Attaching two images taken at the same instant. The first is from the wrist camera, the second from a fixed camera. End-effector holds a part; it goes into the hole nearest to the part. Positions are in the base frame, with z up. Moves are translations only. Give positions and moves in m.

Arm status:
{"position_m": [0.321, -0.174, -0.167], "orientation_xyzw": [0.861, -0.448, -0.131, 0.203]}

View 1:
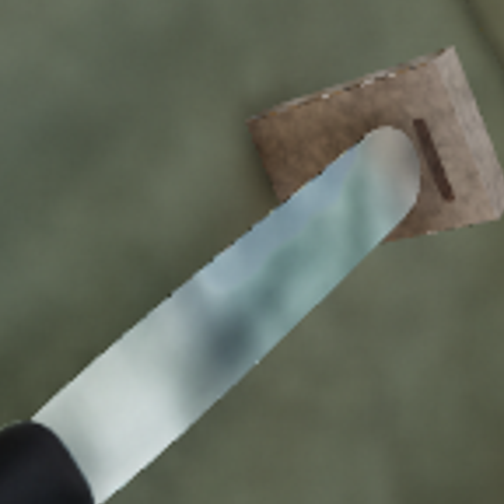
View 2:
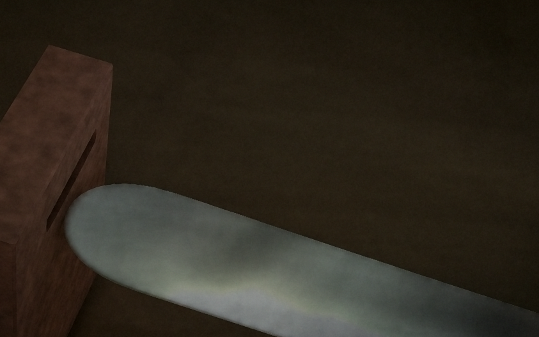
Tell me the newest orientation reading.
[0.861, -0.448, -0.131, 0.203]
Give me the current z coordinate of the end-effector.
-0.167
